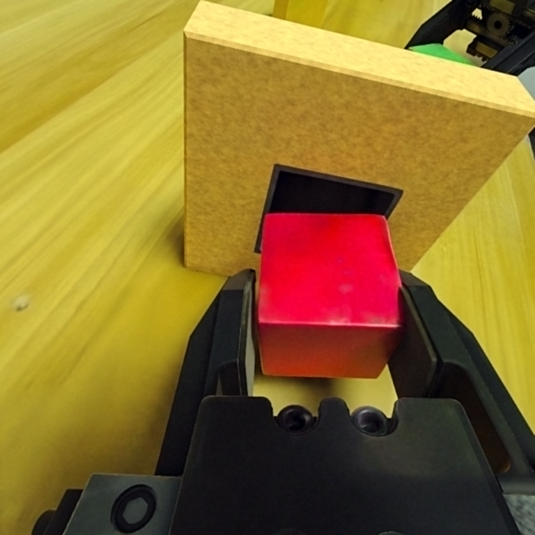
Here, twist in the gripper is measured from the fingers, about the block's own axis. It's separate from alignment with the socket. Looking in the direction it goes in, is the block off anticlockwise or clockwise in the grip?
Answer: clockwise

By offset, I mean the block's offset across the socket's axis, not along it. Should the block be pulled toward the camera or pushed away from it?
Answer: pulled

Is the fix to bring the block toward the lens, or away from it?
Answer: Toward the lens, 3.7 mm.

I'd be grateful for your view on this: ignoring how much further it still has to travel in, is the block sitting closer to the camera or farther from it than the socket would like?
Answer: farther

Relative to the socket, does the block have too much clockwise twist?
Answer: No.

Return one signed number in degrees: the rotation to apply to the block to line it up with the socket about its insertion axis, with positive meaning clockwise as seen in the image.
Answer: 12

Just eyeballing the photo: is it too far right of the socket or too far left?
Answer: It's too far left.

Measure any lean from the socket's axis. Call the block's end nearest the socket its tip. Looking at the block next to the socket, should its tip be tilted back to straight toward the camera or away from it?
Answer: Its tip should be tilted back away from the camera.

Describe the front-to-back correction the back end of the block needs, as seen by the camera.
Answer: Leaning toward the camera

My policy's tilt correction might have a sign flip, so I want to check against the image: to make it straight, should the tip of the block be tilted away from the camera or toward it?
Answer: The tip should be tilted away from the camera.
